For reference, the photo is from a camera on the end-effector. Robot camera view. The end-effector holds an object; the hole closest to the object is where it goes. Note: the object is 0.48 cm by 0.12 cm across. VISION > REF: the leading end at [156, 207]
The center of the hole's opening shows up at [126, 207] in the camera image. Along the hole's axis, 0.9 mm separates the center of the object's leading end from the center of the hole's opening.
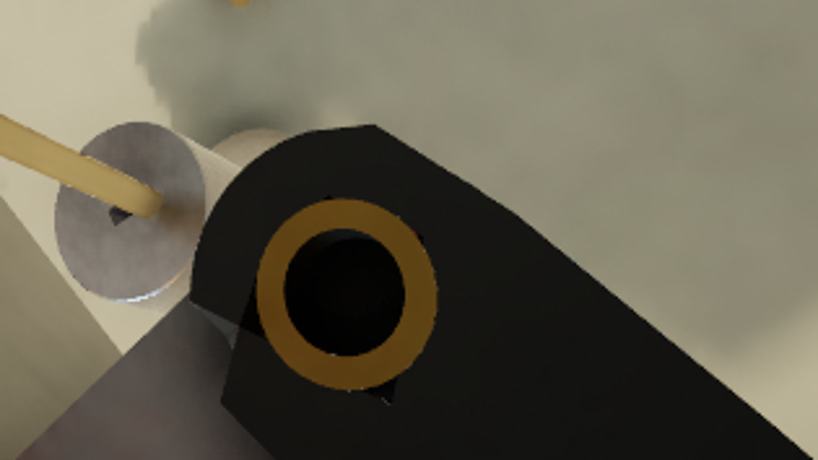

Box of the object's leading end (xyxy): [146, 193, 167, 221]
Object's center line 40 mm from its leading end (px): [17, 142]
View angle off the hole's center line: 33.3°
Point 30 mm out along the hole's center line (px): [18, 163]
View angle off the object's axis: 29.6°
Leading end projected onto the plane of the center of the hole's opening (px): [159, 208]
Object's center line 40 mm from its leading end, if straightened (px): [6, 143]
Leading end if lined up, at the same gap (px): [124, 206]

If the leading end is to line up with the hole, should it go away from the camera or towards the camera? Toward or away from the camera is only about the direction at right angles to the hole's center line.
Away

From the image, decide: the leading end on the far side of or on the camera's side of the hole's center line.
Camera's side

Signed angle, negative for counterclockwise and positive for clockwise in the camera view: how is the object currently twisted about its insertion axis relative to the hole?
-25.4°

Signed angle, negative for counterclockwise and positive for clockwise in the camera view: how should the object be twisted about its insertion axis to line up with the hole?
25.4°

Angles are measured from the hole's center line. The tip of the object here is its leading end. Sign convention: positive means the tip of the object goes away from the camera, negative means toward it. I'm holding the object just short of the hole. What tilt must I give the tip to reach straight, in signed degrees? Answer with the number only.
-2.3

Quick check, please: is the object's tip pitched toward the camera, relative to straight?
No
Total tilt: 2.5°
